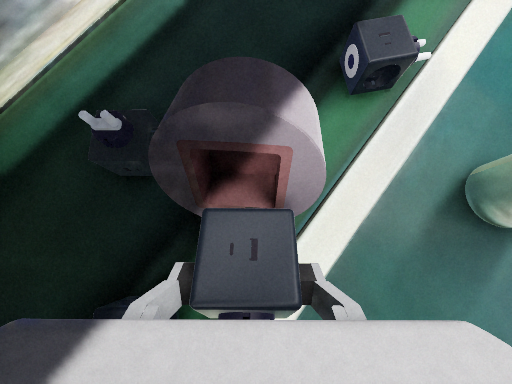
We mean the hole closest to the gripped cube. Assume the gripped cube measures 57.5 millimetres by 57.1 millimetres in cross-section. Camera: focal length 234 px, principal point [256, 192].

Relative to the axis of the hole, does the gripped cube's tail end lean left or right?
Right
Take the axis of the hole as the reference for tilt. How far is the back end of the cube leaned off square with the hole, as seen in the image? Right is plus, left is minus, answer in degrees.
5.1°
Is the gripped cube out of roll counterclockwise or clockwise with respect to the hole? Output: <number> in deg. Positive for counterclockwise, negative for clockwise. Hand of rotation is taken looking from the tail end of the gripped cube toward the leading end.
-0.4
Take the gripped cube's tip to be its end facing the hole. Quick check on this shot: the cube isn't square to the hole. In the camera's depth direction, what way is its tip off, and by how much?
Toward the camera, 5.7°
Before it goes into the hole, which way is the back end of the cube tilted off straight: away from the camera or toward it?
The back end is tilted 5.7° away from the camera.
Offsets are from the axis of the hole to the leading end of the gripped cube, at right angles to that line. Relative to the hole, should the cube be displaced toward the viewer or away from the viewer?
Toward the viewer
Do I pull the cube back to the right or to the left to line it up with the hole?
left
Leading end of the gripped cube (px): [249, 224]
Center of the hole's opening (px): [237, 182]
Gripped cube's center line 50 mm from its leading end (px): [247, 300]
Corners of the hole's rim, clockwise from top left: [188, 148], [281, 153], [274, 208], [203, 203]
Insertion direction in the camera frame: [0.08, -0.78, 0.63]
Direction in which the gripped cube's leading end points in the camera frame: [0.01, -0.84, 0.54]
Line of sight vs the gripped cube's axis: 65.4 deg
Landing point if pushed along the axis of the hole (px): [251, 201]
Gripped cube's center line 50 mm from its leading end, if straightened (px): [240, 298]
